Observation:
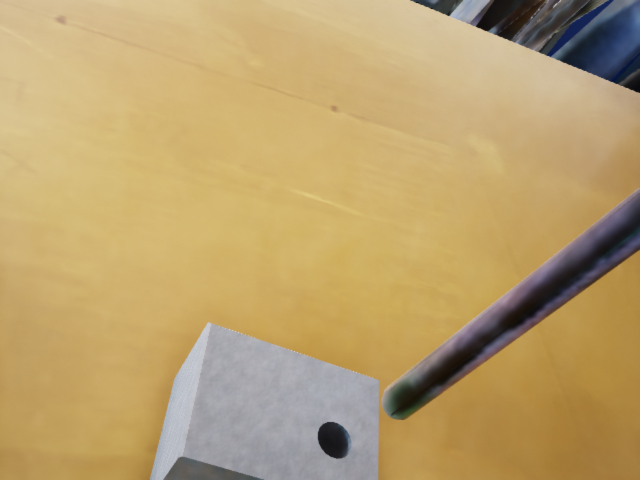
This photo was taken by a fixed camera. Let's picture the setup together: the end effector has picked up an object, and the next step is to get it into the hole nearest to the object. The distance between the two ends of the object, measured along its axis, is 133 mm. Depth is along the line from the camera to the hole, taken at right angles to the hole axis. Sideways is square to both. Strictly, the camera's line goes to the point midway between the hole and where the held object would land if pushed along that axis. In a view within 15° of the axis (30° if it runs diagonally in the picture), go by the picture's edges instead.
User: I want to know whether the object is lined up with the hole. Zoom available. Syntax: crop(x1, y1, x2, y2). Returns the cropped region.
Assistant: crop(260, 260, 480, 480)
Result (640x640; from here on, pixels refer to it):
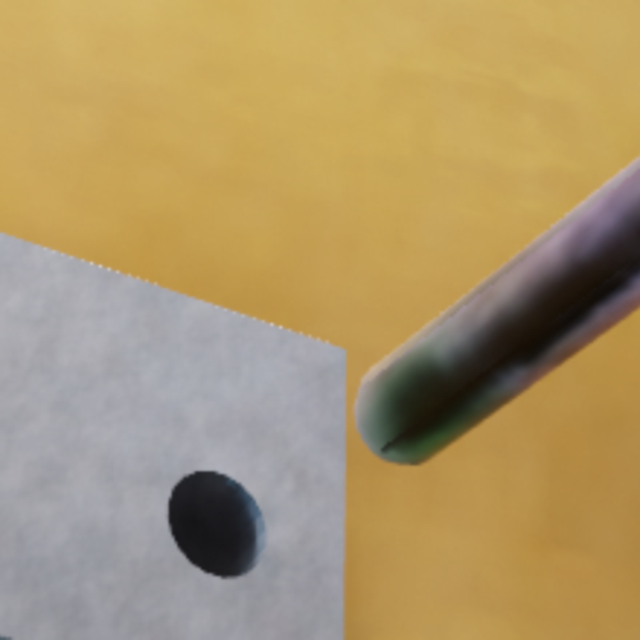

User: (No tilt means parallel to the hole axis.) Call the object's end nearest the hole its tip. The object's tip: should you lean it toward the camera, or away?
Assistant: away

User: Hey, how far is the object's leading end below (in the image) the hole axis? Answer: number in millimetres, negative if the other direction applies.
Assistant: 4

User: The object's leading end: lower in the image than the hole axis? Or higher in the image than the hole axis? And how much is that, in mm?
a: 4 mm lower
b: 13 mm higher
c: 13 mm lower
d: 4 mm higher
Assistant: a

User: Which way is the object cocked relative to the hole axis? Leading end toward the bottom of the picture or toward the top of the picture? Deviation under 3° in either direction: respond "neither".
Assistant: Up

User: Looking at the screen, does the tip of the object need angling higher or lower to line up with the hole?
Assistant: Lower
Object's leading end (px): (385, 426)
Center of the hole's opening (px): (217, 523)
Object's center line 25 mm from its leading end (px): (573, 284)
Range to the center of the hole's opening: 21.3 cm
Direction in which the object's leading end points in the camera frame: [-0.54, 0.58, 0.61]
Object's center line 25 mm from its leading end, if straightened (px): (541, 273)
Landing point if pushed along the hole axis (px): (242, 565)
